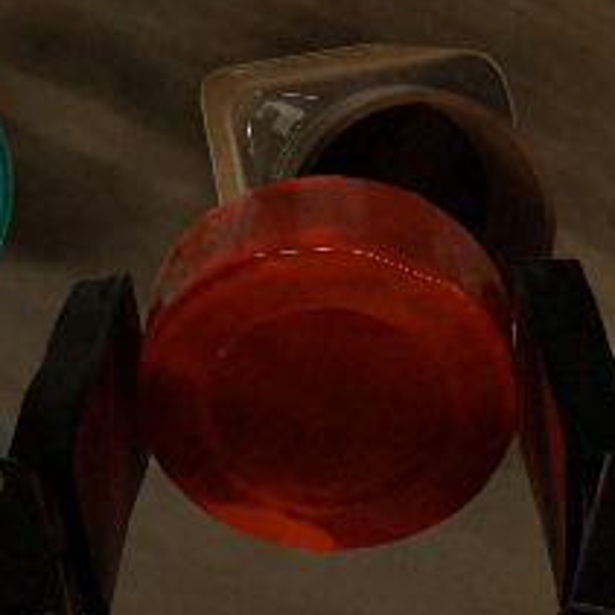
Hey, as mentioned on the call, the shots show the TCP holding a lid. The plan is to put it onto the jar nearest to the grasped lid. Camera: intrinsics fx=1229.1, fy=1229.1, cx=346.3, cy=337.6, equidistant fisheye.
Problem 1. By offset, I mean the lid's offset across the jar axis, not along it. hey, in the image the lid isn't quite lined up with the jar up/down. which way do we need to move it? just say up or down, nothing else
up
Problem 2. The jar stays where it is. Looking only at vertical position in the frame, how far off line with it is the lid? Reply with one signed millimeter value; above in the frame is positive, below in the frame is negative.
-10.7 mm
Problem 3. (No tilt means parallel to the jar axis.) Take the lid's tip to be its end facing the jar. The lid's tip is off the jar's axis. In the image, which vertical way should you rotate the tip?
Down
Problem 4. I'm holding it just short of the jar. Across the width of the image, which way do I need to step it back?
To the right.
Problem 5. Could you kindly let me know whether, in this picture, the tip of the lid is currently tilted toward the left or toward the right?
The tip is tilted toward the right.
